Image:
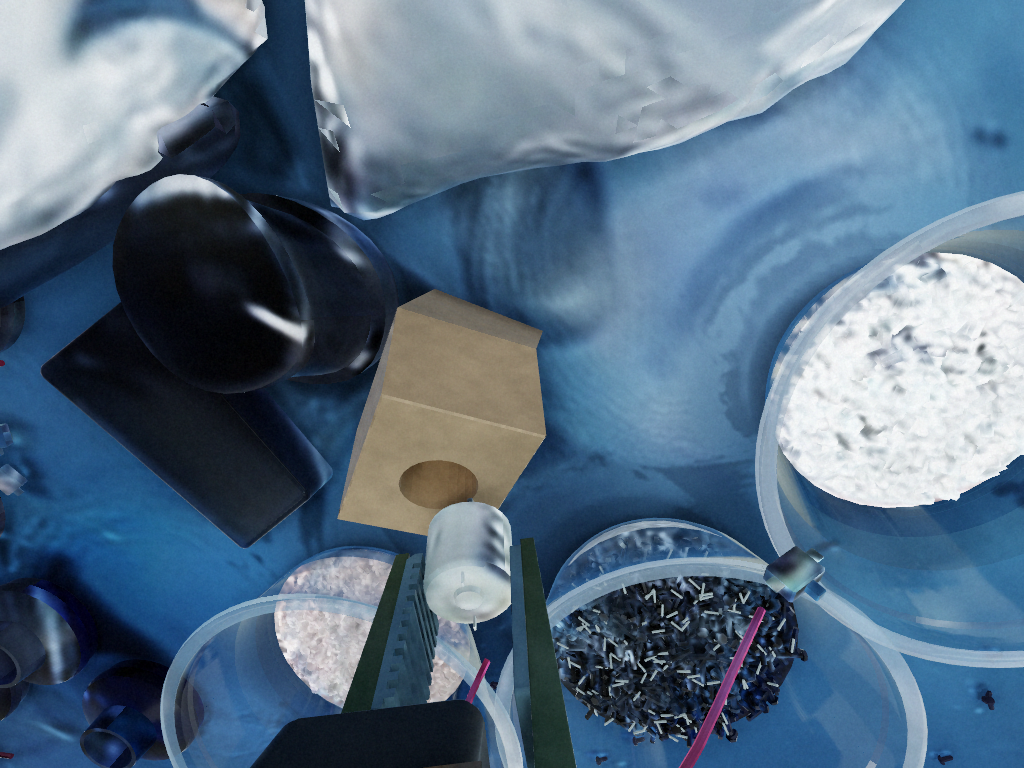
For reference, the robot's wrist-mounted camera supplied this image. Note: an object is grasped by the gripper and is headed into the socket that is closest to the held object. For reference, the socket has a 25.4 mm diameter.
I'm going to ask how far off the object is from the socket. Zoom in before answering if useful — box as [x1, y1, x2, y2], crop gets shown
[260, 288, 740, 768]
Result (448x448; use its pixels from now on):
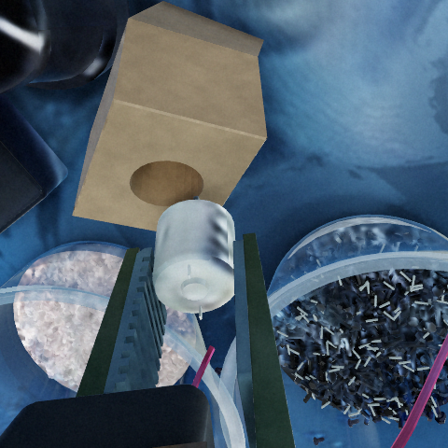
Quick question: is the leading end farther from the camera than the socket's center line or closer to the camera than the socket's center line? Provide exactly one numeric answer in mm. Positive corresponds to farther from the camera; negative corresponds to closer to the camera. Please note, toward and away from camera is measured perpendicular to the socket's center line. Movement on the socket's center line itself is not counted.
-2
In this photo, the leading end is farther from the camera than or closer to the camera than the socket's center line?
closer
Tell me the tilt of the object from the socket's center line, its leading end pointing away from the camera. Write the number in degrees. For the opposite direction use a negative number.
12
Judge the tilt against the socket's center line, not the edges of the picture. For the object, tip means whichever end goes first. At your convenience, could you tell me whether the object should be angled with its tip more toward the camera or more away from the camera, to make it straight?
Toward
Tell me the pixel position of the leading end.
(196, 197)
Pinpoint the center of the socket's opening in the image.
(166, 184)
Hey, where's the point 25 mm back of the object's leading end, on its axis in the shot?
(195, 256)
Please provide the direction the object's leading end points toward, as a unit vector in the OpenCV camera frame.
[-0.05, -0.51, 0.86]
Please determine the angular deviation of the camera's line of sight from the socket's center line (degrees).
52
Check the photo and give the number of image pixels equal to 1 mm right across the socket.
2.9
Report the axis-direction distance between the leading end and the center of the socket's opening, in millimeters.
7
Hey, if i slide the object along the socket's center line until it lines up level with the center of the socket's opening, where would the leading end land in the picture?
(196, 181)
